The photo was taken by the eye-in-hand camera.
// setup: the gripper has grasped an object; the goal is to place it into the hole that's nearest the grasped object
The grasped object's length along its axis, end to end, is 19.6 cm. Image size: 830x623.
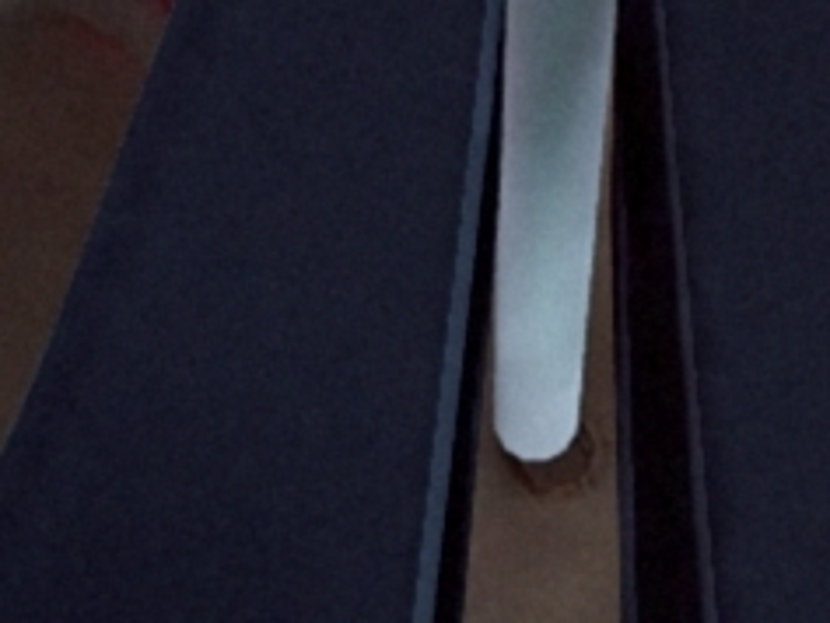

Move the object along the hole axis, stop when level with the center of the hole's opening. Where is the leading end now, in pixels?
(529, 449)
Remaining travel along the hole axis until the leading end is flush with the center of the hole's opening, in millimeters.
4.9 mm
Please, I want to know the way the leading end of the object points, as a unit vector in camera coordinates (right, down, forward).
[-0.04, 0.49, 0.87]
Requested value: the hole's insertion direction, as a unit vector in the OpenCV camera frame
[-0.10, 0.54, 0.83]
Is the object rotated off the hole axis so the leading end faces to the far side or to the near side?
far side
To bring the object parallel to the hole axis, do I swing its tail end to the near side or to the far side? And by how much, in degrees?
far side, 4°
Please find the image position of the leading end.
(535, 422)
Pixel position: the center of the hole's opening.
(556, 449)
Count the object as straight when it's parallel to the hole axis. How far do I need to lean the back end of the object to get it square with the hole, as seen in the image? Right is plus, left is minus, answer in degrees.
2°
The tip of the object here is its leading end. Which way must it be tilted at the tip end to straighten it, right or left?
left
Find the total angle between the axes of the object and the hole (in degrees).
5°
